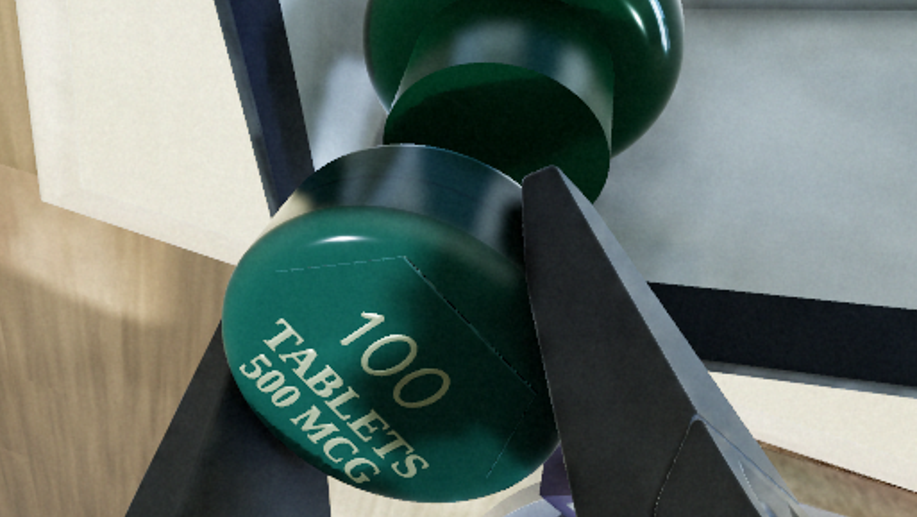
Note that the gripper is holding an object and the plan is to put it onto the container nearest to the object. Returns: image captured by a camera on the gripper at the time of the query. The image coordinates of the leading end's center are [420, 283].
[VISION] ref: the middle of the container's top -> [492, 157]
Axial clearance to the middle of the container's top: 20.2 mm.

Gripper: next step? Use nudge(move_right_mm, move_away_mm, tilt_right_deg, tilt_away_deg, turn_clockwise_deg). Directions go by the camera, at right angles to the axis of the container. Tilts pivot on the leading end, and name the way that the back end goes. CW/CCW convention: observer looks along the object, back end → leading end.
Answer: nudge(5.1, -5.9, 4, 13, 0)
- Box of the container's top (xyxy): [382, 62, 609, 238]
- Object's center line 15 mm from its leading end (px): [389, 360]
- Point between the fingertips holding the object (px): [395, 256]
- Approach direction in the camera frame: [0.27, -0.64, 0.72]
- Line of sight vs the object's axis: 37.3°
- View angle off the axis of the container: 39.9°
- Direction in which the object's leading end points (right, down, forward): [0.31, -0.44, 0.84]
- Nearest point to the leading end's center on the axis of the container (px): [469, 263]
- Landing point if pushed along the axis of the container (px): [448, 179]
